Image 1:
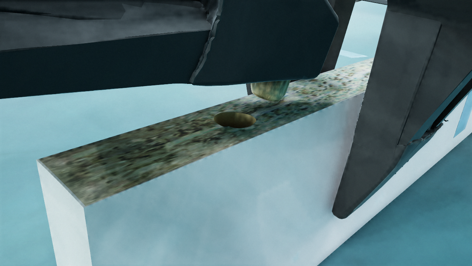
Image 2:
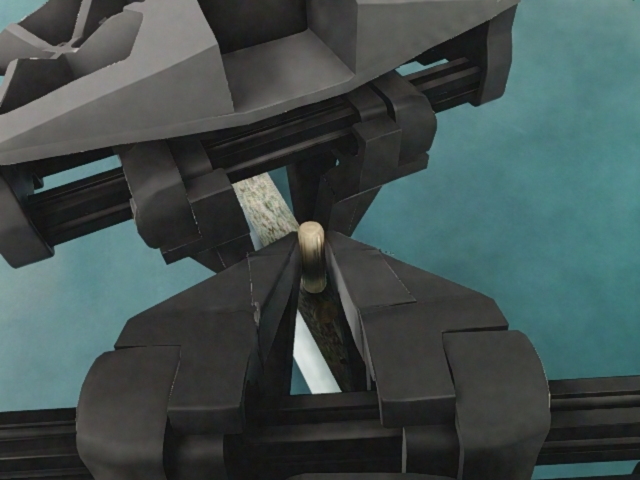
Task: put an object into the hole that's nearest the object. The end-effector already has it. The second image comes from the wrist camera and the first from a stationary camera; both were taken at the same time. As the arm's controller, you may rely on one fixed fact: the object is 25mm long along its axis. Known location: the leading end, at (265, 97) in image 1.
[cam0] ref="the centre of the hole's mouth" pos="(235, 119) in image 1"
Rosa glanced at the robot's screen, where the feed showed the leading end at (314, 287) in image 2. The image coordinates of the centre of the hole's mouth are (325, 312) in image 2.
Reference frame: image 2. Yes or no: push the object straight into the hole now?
No. Tilt the object's tail end 14 degrees toward the camera, pivoting on its leading end. Shift the object 3.2 mm right and 7.9 mm toward the camera. Then push it straight in.
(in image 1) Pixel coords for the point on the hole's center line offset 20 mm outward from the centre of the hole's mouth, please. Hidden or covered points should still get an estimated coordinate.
(242, 15)
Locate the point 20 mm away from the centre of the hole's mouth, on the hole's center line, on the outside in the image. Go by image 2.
(324, 276)
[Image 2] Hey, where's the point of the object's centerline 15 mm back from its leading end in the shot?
(312, 251)
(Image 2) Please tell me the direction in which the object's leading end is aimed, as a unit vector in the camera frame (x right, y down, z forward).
[0.05, 0.81, 0.59]
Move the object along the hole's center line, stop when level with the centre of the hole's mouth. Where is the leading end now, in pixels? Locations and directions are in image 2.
(315, 292)
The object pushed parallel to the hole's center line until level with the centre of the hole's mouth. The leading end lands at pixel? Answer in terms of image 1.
(264, 109)
